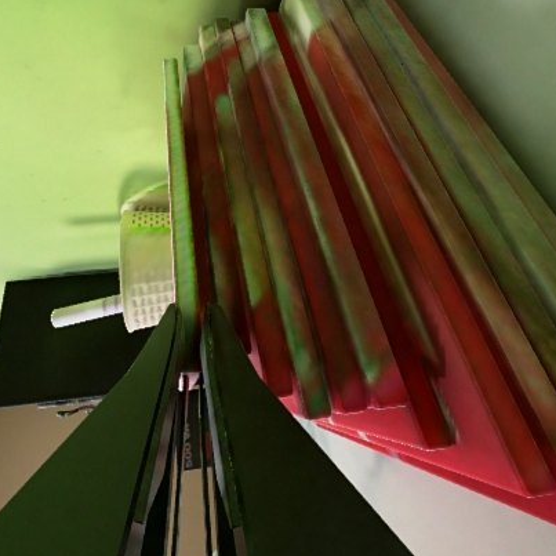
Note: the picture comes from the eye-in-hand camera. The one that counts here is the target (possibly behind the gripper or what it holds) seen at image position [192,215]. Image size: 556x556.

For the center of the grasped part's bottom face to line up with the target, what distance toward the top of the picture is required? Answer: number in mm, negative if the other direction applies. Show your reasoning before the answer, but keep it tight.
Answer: Leading end at (184,229), target at (192,215)
Gap along the axis ≈ 5.2 mm
Pushed straight on, it lands at (194,228)
Its miss has a component of 12.9 px toward the bottom of the picture
Scale that way ≈ 1.89 px/mm
Offset = 12.9 / 1.89 = 6.8 mm
=> 6.8
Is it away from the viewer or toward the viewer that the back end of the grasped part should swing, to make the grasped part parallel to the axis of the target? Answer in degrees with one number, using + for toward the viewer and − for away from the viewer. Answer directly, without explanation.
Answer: 1
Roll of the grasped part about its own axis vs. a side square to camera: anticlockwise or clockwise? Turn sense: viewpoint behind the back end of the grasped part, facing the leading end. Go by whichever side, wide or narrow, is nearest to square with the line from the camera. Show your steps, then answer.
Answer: Across its leading end, its midline runs from (177,132) to (196,384)
Square to the camera, that would run from (178,100) to (192,369)
So it's rolled about 28° anticlockwise
=> Anticlockwise
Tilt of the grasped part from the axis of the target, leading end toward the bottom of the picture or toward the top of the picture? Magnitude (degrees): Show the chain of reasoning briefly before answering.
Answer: Leading end at (184,229)
10 mm back along its center line: (165,230)
If it were straight, that would be at (165,230)
The difference has a component of 0.4 px toward the top of the picture
At about 1.97 px/mm, that's 0.4 / 1.97 = 0.2 mm
Its back end leans asin(0.2 / 10) = 1° that way, so its leading end points toward the bottom of the picture
=> Down, 1°
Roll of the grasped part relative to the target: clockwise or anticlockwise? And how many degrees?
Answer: Anticlockwise, 6°
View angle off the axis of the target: 85°
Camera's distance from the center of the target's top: 17.5 cm
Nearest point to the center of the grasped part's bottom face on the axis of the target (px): (182,216)
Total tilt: 1°
